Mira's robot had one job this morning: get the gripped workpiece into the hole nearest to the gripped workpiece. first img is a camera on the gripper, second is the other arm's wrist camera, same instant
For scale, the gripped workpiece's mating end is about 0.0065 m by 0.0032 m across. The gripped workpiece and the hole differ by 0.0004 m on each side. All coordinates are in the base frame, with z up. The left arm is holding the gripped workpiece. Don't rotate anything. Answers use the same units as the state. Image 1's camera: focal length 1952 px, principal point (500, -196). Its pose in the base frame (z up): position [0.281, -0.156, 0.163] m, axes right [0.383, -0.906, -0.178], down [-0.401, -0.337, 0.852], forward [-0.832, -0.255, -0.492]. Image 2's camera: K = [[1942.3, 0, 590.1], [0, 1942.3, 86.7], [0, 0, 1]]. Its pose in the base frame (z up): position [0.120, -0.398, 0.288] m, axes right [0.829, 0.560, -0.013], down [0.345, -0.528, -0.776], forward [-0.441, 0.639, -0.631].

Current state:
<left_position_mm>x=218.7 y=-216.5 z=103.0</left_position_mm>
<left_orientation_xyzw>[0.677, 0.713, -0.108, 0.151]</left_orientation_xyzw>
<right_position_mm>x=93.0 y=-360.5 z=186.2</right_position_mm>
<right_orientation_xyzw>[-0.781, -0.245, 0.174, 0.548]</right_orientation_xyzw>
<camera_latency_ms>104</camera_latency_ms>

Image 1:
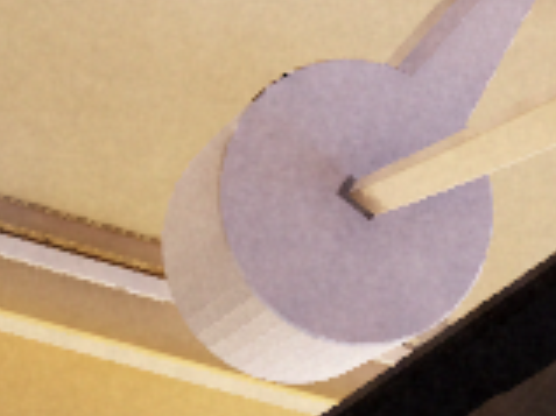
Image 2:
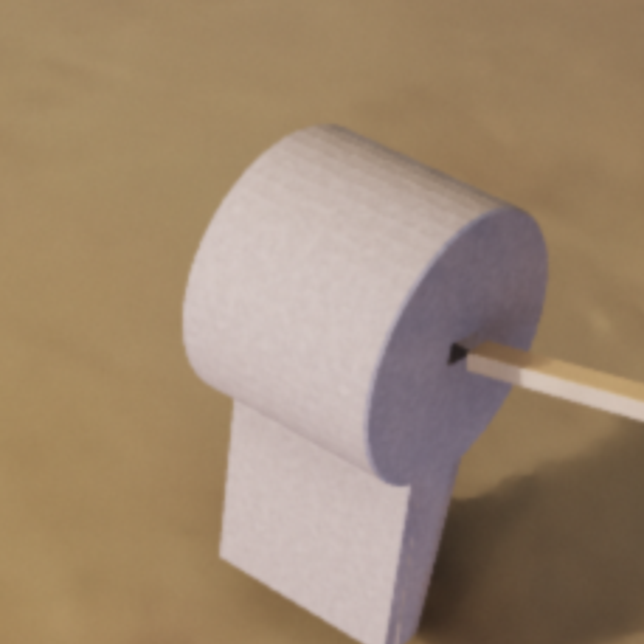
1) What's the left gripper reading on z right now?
103.0 mm
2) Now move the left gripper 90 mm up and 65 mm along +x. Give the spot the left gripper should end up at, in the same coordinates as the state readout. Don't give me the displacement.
x=283.7 y=-216.5 z=193.0
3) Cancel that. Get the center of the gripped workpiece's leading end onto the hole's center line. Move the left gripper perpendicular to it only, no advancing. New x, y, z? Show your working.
Now at x=218.7 y=-216.5 z=103.0
Move by x=0.0 y=0.3 z=-0.5
x: 218.7 + 0.0 = 218.7
y: -216.5 + 0.3 = -216.2
z: 103.0 - 0.5 = 102.5
Answer: x=218.7 y=-216.2 z=102.5
